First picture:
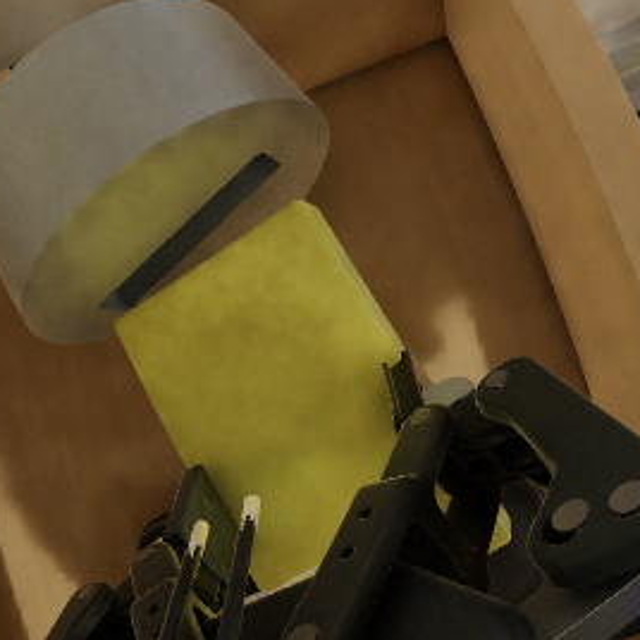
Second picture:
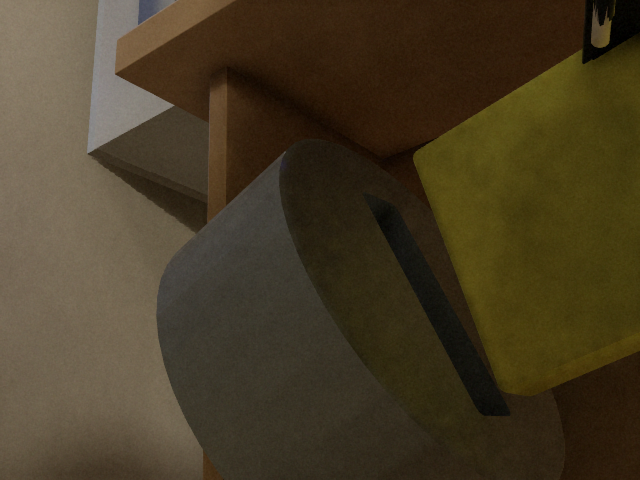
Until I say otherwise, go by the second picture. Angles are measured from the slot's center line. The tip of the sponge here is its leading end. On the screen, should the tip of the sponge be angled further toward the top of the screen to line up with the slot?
No
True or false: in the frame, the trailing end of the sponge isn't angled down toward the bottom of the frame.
False
